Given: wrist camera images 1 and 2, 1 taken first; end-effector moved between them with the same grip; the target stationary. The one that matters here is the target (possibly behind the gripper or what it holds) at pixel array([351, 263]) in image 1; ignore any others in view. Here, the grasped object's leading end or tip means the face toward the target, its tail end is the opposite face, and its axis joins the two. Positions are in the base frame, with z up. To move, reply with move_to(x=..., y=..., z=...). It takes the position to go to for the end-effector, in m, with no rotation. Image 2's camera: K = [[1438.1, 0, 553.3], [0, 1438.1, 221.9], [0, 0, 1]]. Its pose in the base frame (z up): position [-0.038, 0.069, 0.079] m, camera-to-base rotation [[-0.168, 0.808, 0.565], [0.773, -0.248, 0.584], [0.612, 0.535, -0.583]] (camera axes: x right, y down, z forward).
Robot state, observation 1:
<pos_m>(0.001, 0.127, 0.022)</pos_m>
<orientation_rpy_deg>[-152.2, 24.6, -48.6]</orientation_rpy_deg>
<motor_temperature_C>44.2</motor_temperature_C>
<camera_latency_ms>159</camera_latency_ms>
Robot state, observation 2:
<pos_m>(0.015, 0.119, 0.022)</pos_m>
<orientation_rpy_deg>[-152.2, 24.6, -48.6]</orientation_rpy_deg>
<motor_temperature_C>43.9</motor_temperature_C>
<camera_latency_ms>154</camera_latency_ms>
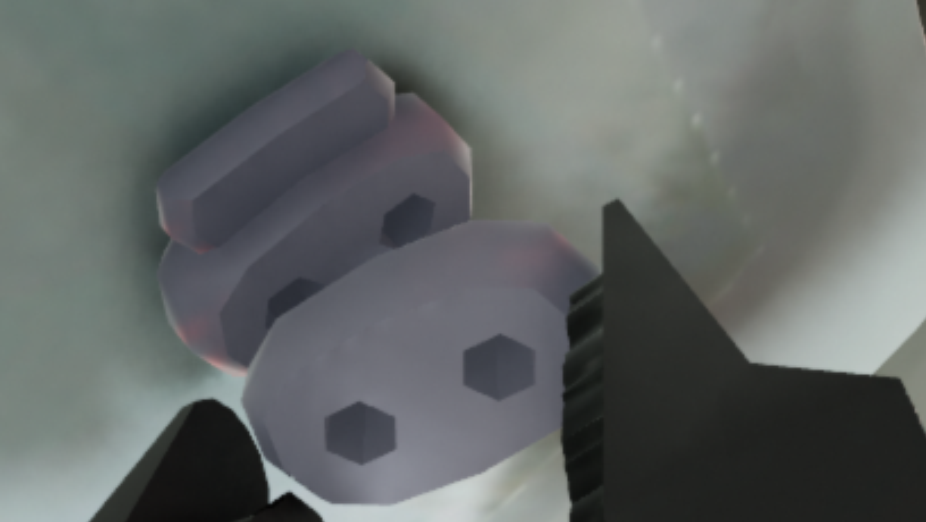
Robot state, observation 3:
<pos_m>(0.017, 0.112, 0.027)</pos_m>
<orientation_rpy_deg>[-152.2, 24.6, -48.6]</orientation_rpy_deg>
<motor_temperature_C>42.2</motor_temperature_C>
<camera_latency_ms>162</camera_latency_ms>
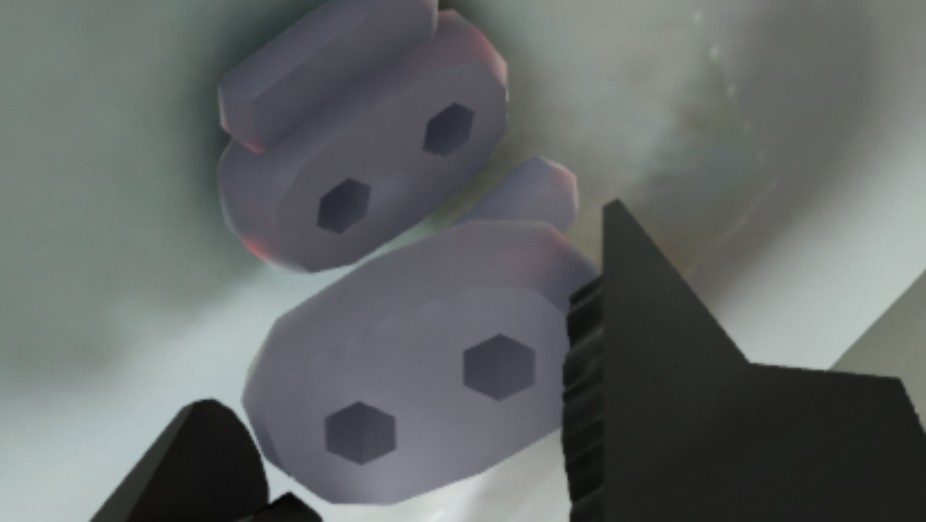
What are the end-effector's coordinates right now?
(0.017, 0.112, 0.027)
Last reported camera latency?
162 ms
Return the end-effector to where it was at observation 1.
move_to(x=0.001, y=0.127, z=0.022)
